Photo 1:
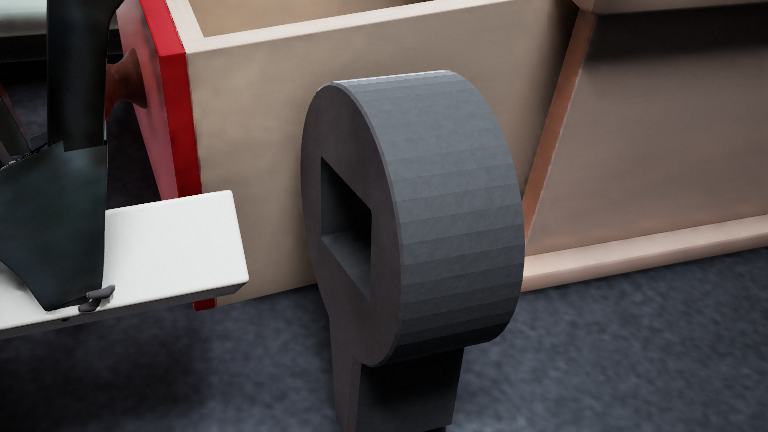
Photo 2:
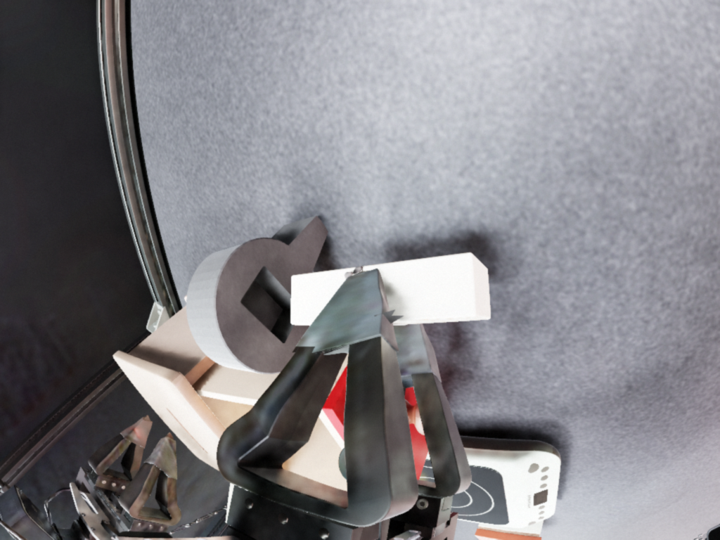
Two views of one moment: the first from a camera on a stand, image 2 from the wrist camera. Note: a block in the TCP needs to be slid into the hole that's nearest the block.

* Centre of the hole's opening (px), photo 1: (344, 225)
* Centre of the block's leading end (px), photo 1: (234, 244)
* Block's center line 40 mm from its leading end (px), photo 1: (50, 278)
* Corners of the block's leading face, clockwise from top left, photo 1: (231, 188), (250, 282), (237, 293), (221, 211)
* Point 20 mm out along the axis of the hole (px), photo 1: (262, 239)
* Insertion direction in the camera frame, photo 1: [0.92, -0.15, 0.36]
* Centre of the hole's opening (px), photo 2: (273, 305)
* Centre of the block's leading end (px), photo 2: (313, 302)
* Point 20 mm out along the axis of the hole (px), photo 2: (302, 303)
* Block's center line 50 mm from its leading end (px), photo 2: (421, 294)
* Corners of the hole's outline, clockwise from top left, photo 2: (263, 265), (303, 308), (284, 344), (239, 301)
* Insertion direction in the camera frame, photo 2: [-0.81, 0.11, 0.58]
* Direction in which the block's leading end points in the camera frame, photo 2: [-0.86, 0.11, 0.50]
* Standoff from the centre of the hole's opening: 26 mm
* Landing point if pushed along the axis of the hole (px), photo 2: (274, 305)
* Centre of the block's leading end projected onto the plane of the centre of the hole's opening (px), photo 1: (343, 226)

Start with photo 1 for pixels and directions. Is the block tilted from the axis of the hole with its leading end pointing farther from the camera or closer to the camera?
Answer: Closer

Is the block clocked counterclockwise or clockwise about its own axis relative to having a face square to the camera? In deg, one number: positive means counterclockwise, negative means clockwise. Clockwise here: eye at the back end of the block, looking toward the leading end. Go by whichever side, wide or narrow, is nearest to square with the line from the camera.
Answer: 6

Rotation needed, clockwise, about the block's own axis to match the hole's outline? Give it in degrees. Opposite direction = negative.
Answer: 35

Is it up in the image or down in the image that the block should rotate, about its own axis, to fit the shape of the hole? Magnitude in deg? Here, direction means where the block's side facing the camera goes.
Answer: Down, 35 degrees

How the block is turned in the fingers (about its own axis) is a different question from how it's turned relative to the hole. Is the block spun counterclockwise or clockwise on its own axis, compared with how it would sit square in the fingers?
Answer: Counterclockwise

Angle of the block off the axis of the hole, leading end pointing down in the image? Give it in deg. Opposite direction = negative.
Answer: -1

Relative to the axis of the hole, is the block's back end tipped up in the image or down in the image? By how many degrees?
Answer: Down, 1 degree
